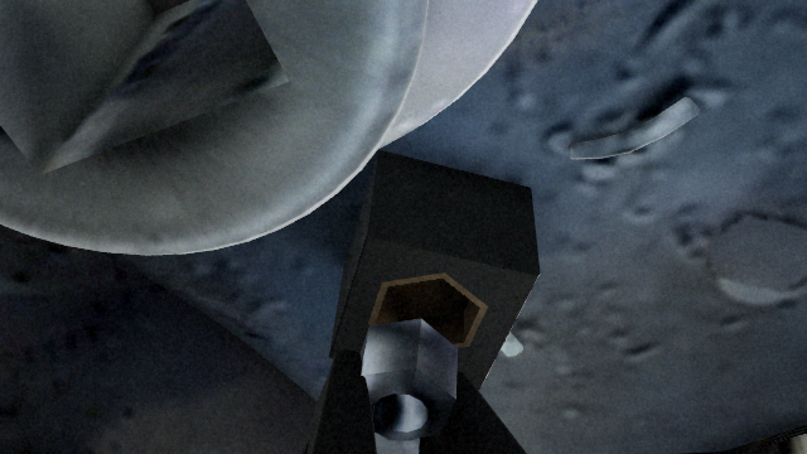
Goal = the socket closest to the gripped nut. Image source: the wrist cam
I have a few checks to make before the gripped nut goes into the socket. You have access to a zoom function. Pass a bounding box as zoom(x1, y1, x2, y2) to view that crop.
zoom(310, 200, 540, 430)
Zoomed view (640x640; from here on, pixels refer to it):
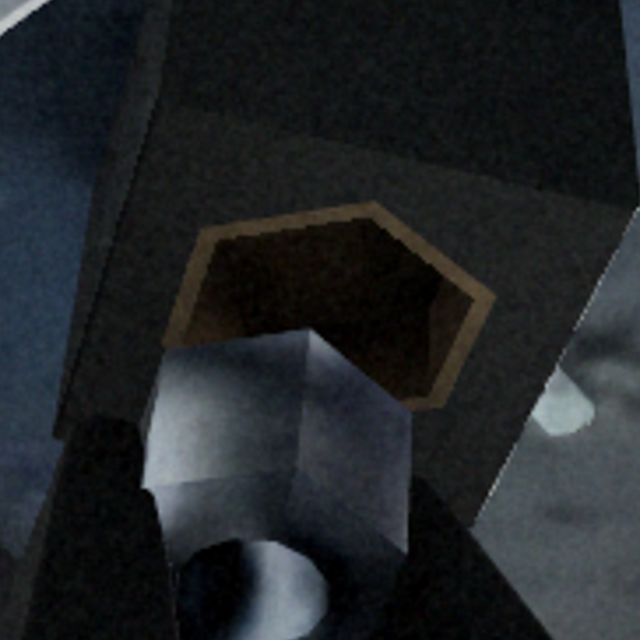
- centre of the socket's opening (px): [325, 320]
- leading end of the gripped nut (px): [269, 432]
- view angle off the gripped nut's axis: 44 degrees
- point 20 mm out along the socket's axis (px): [313, 585]
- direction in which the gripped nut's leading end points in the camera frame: [0.08, -0.57, 0.82]

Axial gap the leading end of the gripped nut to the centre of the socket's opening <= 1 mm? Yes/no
no
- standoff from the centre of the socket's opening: 9.0 mm
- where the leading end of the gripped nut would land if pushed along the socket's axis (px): [277, 320]
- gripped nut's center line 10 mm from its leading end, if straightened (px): [260, 570]

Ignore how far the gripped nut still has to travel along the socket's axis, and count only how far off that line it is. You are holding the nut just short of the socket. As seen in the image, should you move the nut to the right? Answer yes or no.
Yes

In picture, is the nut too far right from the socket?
No

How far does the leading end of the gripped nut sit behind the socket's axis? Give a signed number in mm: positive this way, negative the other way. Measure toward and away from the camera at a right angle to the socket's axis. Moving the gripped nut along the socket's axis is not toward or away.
0.3

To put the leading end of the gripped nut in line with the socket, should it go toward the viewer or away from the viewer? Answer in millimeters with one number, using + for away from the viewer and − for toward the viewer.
-0.3

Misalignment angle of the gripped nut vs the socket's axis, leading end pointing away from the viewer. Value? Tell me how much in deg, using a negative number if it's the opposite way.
5

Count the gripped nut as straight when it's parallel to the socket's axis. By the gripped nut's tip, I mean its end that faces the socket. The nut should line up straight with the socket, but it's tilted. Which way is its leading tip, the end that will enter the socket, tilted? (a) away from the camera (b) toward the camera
a

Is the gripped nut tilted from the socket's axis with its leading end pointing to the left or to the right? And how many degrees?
right, 2 degrees
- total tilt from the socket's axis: 5 degrees
